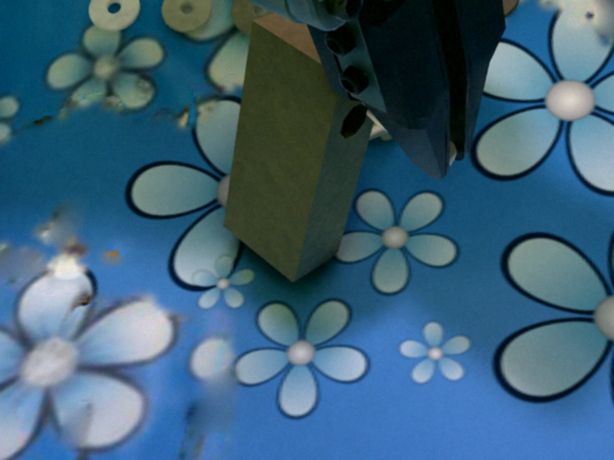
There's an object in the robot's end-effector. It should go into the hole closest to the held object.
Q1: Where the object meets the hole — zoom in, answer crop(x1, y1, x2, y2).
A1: crop(300, 20, 490, 210)
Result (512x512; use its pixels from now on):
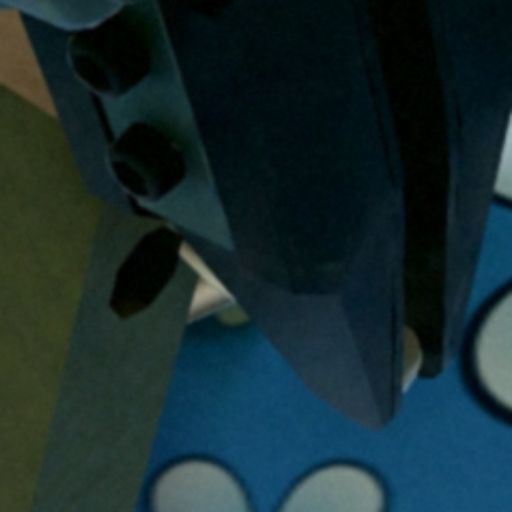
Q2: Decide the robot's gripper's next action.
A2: Shift the object 4.4 mm toward the bottom of the picture. Then push it straight in.
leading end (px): [191, 241]
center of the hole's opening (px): [147, 271]
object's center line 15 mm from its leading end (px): [325, 326]
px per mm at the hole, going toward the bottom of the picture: 11.3
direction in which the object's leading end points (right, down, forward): [-0.73, -0.55, 0.41]
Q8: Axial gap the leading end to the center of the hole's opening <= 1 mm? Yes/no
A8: no
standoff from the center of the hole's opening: 2.6 mm
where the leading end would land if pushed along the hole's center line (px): [169, 226]
